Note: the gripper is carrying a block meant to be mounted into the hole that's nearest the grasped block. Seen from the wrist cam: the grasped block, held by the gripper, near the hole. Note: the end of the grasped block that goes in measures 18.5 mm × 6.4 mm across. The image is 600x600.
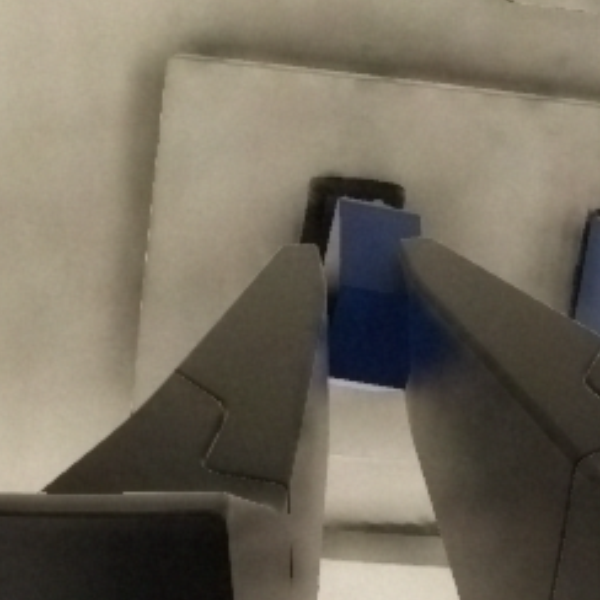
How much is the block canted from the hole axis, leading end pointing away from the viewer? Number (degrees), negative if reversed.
0
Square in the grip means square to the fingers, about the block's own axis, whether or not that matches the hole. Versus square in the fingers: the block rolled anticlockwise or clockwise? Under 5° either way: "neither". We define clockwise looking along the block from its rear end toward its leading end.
clockwise
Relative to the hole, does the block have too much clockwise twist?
Yes.
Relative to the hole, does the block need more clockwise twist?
No.
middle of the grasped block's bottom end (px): [350, 272]
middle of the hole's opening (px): [345, 272]
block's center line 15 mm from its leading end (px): [362, 306]
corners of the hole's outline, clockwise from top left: [325, 193], [386, 200], [364, 348], [305, 343]
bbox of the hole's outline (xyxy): [305, 193, 386, 348]
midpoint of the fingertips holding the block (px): [346, 286]
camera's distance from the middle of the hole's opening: 12.7 cm
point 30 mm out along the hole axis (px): [369, 350]
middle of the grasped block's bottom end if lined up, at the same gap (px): [345, 273]
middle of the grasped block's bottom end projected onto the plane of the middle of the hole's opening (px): [350, 272]
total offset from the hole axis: 1 mm
